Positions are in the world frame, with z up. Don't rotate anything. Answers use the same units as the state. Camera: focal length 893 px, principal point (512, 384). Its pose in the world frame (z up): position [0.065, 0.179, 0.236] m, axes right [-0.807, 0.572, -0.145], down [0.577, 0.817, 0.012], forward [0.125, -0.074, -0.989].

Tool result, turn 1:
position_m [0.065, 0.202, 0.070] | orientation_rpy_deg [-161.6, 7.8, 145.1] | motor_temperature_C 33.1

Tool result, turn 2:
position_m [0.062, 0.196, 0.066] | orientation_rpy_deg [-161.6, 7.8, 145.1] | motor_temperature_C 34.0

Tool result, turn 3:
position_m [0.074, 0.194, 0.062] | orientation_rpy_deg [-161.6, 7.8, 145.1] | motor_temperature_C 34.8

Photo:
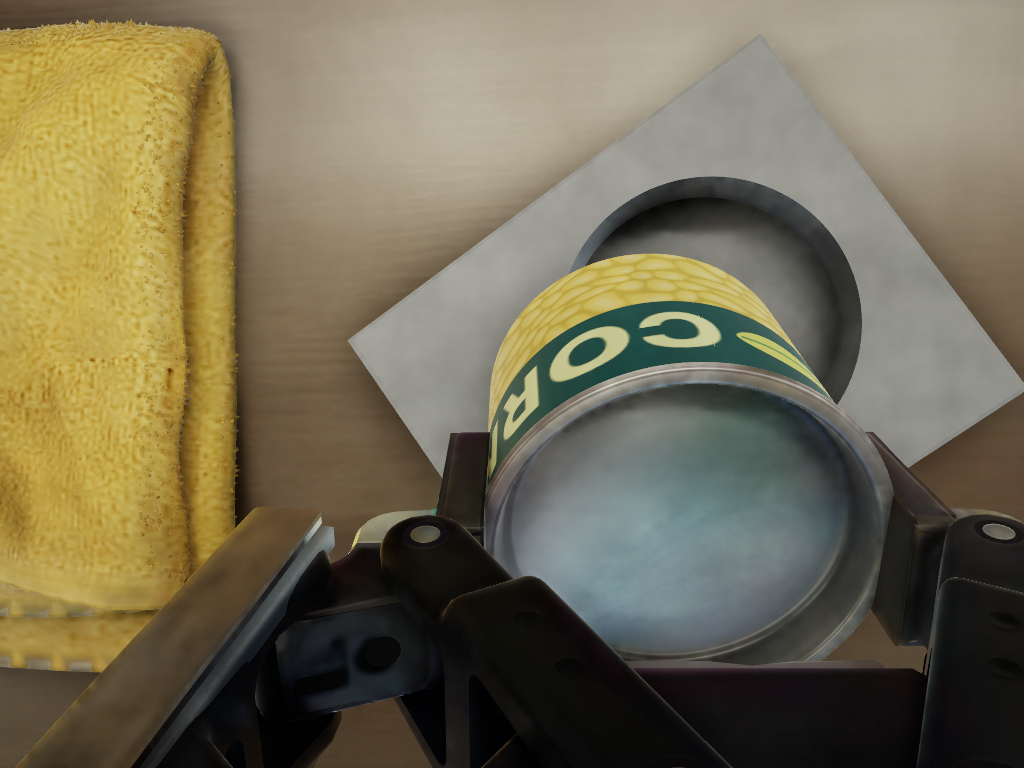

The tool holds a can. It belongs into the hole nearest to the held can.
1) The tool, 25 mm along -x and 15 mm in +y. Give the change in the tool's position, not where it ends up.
[-0.025, 0.015, 0.000]
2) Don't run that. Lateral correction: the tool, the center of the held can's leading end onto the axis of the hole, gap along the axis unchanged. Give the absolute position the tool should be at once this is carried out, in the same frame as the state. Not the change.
[0.052, 0.190, 0.062]
